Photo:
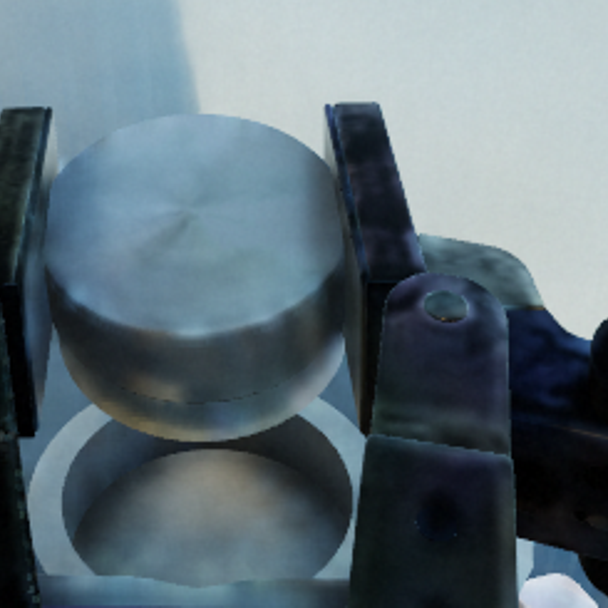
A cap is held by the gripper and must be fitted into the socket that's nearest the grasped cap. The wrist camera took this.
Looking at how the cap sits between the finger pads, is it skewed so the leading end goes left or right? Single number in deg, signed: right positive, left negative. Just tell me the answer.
2

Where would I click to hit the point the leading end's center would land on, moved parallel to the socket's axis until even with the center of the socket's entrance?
(218, 518)

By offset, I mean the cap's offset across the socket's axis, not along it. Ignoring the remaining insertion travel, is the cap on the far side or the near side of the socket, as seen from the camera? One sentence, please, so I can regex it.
It is on the near side.

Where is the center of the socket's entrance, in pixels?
(205, 489)

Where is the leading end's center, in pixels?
(201, 315)

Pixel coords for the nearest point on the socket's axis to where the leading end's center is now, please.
(187, 292)

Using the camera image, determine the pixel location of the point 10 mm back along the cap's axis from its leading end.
(195, 257)

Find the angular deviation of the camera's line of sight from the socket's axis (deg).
48

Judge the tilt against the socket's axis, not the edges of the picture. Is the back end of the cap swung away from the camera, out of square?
No

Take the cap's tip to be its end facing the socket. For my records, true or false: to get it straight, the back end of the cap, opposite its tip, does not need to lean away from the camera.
False
